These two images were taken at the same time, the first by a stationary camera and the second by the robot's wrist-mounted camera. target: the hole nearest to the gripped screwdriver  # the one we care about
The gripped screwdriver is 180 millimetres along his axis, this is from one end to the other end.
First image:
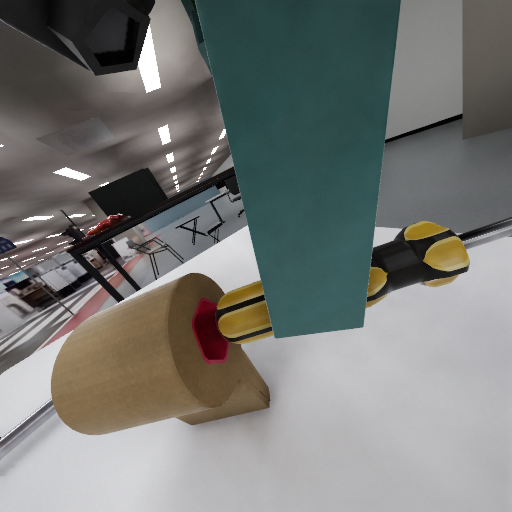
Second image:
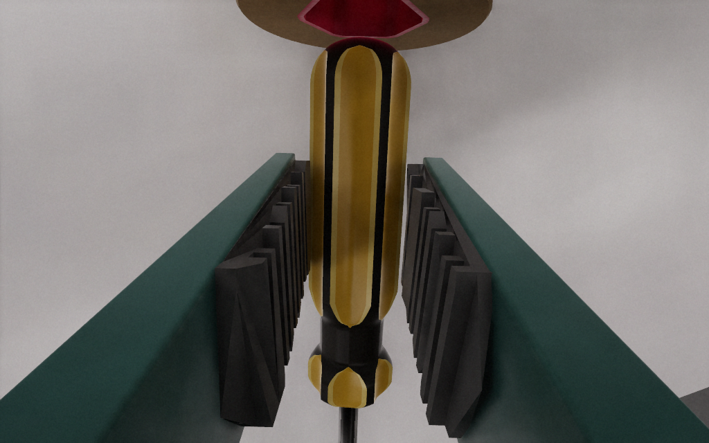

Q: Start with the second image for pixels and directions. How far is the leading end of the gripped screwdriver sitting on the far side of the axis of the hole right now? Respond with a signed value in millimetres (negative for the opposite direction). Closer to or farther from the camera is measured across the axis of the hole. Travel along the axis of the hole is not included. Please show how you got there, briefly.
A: The second image: leading end at (362, 40), hole at (362, 19)
The first image: leading end at (220, 322), hole at (213, 329)
Let g be the gap along the axis, d the offset away from the second image's camera, and s the offset to the right in the second image
s ≈ 0.0 mm
In the second image it looks 3.6 mm out along the axis: 0.95 g + 0.31 d = 3.6
In the first image it looks -1.6 mm across the axis (down is positive): 0.77 d - 0.64 s = -1.6
Solving: g = 4.5 mm, d = -2.1 mm
Final answer: -2.1

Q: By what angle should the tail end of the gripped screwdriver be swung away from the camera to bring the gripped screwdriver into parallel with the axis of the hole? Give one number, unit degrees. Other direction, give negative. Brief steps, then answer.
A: If it were straight, the gripped screwdriver would be seen about 74° from end-on
It's seen about 76° from end-on
Its tail end leans 76 - 74 = 2° farther from the camera, so its leading end points closer to the camera
Final answer: -2

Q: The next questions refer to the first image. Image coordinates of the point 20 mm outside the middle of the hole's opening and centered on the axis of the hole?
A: (258, 314)

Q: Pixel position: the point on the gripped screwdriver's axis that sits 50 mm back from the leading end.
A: (347, 280)

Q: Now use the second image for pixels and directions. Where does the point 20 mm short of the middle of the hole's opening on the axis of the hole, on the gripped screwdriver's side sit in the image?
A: (359, 120)

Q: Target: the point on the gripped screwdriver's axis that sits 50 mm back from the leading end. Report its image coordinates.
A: (353, 273)

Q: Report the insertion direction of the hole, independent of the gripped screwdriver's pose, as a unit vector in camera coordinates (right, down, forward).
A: [0.04, -0.98, -0.20]

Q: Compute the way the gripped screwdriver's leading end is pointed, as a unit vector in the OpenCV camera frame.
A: [0.03, -0.98, -0.22]

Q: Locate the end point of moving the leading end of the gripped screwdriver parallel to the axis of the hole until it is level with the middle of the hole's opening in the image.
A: (363, 15)

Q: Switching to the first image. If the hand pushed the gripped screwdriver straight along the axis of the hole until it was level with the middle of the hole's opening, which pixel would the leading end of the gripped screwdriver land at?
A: (210, 325)
